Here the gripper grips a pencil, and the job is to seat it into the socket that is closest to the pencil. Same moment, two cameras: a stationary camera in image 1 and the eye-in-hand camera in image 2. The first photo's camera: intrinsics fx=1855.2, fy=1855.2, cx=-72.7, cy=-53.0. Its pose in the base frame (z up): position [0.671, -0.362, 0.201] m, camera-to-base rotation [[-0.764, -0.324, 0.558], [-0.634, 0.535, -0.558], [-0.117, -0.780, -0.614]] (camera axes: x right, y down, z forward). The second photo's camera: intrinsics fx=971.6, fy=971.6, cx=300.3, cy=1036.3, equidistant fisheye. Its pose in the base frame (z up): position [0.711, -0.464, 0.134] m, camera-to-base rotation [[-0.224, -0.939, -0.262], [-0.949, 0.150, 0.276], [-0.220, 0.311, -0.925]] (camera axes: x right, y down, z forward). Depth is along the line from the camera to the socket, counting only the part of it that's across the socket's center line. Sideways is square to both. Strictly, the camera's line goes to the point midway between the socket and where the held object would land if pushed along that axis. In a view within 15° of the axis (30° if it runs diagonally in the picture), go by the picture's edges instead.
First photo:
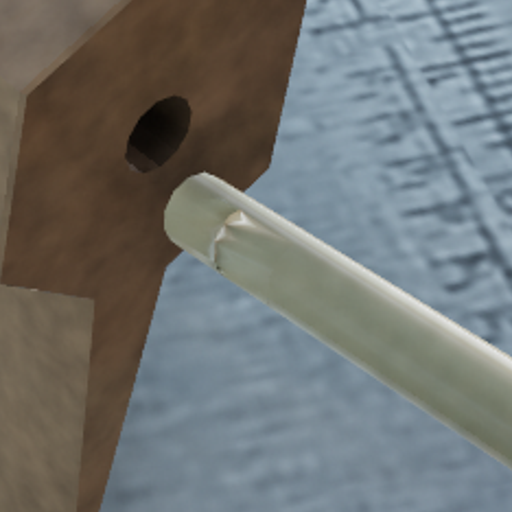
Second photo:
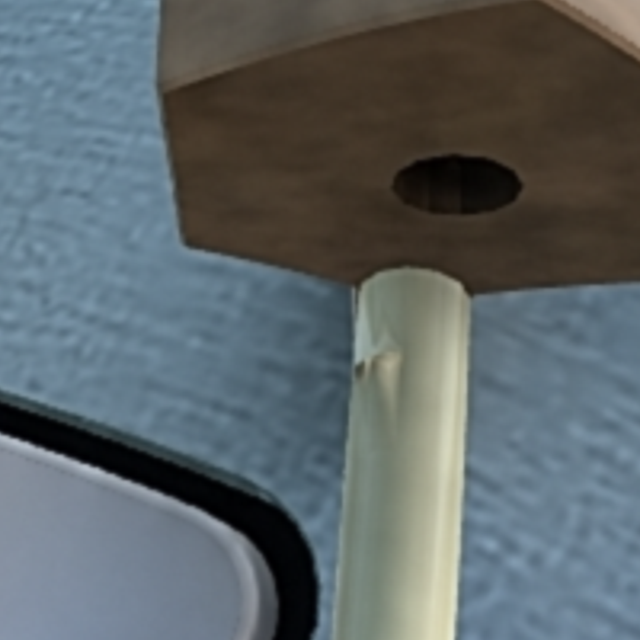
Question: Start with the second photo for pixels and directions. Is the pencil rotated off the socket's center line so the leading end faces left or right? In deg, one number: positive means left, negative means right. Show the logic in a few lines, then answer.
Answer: Leading end at [413, 297]
20 mm back along its center line: [398, 551]
If it were straight, that would be at [418, 565]
The difference has a component of 18.0 px left
At about 15.58 px/mm, that's 18.0 / 15.58 = 1.2 mm
Its back end leans asin(1.2 / 20) = 3° that way, so its leading end points right
Final answer: -3
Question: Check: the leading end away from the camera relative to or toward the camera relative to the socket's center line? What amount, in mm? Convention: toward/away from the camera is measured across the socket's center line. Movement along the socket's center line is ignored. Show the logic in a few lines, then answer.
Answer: The second photo: leading end at [413, 297], socket at [457, 186]
The first photo: leading end at [194, 208], socket at [158, 134]
Let g be the gap along the axis, d the offset away from the second photo's camera, and s the offset to the right in the second photo
s ≈ -3.3 mm
In the second photo it looks 8.2 mm out along the axis: 0.85 g + 0.52 d + 0.01 s = 8.2
In the first photo it looks 3.7 mm across the axis (down is positive): 0.62 d - 0.79 s = 3.7
Solving: g = 8.6 mm, d = 1.8 mm
Final answer: Away, 1.8 mm
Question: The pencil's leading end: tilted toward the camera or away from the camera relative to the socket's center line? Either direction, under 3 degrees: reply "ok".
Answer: Away
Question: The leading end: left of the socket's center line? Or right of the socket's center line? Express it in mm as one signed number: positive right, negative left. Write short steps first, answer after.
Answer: Leading end at [413, 297], socket at [457, 186]
Gap along the axis ≈ 8.5 mm
Pushed straight in, it lands at [410, 199]
Its miss has a component of 47.7 px left
Scale that way ≈ 14.58 px/mm
Offset = 47.7 / 14.58 = 3.3 mm
Final answer: -3.3
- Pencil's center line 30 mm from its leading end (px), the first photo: [427, 358]
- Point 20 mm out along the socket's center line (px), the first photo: [307, 243]
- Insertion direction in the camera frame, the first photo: [-0.60, -0.44, 0.67]
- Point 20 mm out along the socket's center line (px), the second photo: [467, 438]
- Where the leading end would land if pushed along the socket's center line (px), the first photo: [134, 163]
